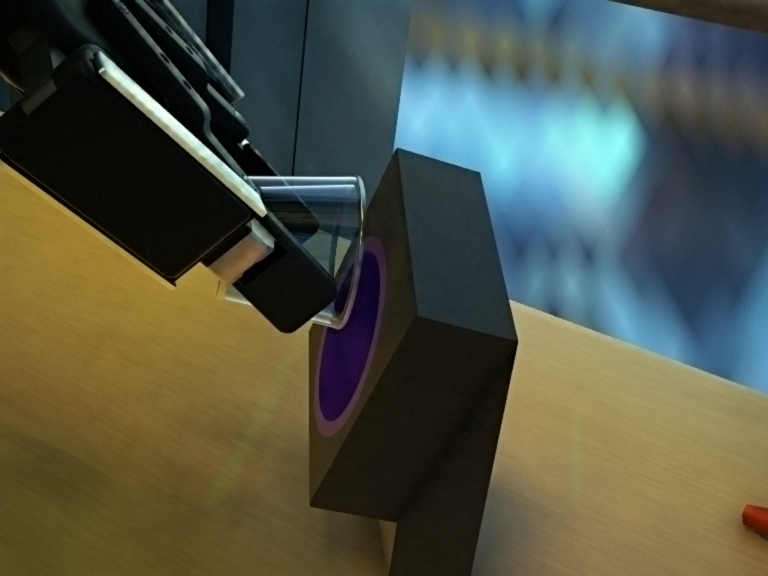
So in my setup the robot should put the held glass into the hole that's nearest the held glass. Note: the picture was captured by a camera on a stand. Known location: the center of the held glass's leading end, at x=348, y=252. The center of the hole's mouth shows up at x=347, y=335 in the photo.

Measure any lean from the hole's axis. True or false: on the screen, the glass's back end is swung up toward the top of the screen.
False
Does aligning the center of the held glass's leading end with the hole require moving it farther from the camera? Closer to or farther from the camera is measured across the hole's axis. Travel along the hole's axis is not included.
No
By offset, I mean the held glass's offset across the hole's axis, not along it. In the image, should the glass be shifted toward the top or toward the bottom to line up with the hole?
Toward the bottom
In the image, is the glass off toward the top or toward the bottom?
Top
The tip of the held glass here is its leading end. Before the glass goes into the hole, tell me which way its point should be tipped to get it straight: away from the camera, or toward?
Away
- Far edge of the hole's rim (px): x=327, y=327
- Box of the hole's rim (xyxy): [318, 251, 379, 421]
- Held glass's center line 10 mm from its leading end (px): x=317, y=248
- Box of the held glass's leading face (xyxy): [332, 176, 366, 329]
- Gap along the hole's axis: 5 mm
